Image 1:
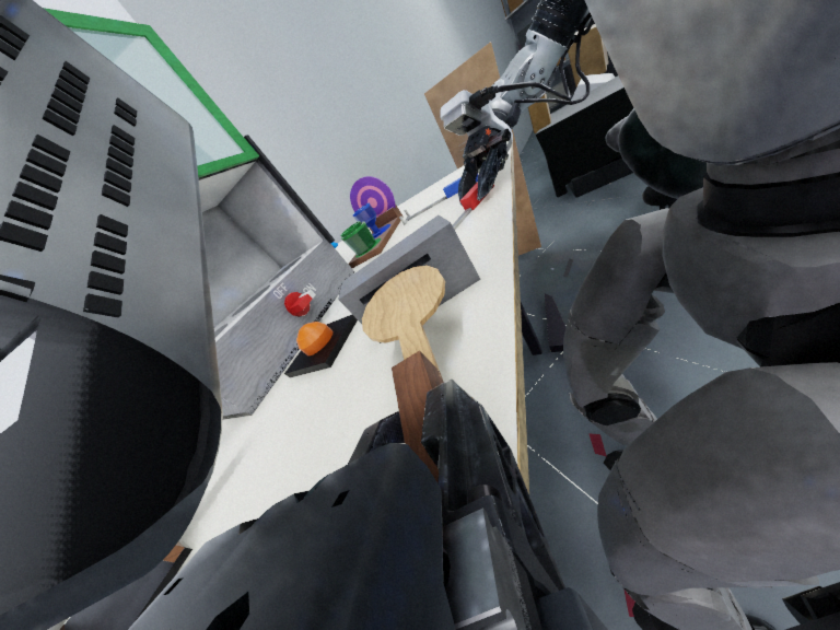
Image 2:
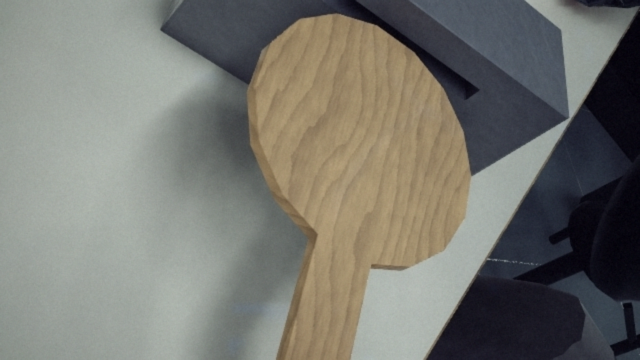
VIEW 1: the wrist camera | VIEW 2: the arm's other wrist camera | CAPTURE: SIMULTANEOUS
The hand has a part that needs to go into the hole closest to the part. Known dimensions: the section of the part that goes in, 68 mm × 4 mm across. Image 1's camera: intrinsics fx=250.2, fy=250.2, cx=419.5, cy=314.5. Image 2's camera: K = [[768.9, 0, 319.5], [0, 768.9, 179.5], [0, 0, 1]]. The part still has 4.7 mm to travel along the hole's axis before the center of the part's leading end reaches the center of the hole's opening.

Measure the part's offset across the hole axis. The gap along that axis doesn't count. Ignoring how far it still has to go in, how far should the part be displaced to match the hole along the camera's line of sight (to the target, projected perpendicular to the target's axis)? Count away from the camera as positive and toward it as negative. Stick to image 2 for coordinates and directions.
+1.2 mm
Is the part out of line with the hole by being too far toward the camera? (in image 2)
Yes
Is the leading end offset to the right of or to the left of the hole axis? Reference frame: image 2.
right
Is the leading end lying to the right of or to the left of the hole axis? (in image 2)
right
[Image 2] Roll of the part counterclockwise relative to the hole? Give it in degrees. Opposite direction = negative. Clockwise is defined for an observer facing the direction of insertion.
1
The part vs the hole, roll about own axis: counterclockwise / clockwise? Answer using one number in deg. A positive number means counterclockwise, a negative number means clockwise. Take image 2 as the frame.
1
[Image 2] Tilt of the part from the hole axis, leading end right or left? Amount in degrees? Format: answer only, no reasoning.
5° right
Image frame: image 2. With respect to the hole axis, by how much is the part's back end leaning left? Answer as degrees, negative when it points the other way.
5
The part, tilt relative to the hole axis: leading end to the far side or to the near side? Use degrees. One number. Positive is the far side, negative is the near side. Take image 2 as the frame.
-6
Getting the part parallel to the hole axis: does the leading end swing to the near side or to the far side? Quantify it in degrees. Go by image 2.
6° to the far side
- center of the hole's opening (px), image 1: (394, 279)
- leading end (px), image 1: (394, 279)
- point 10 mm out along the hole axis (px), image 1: (395, 284)
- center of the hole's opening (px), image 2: (384, 32)
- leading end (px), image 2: (391, 41)
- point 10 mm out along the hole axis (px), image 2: (381, 56)
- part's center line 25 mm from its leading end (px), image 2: (374, 110)
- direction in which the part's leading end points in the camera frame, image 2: [0.22, -0.82, 0.53]
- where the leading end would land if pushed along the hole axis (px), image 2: (392, 30)
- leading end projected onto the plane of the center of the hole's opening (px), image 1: (394, 277)
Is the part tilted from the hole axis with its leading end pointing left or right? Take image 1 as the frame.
left
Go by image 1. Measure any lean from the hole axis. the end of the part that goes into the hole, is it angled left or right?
left
